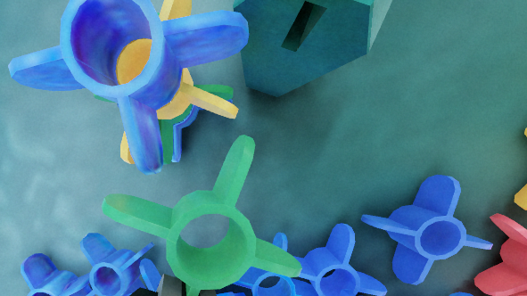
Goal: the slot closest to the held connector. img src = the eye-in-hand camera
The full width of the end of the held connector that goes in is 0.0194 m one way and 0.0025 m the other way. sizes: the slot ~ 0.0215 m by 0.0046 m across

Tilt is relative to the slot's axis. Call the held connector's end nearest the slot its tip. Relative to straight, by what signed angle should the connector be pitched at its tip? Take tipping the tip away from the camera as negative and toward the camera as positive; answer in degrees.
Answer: +5°
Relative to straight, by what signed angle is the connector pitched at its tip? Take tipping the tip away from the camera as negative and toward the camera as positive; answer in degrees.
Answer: -5°
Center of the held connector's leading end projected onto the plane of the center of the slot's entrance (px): (288, 22)
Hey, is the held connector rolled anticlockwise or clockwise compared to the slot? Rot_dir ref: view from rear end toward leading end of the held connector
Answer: Clockwise
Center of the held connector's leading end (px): (245, 137)
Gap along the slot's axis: 27.9 mm
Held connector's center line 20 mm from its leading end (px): (218, 206)
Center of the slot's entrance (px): (299, 31)
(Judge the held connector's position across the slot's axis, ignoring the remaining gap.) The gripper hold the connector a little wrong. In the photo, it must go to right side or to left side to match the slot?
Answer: Right side
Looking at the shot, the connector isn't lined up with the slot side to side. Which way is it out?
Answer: Left
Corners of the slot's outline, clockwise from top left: (305, 0), (327, 8), (295, 52), (280, 46)
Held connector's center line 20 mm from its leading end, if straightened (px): (220, 206)
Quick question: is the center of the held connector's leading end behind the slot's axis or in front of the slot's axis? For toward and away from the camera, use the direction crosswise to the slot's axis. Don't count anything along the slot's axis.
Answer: In front
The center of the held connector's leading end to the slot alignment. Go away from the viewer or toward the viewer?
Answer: Away
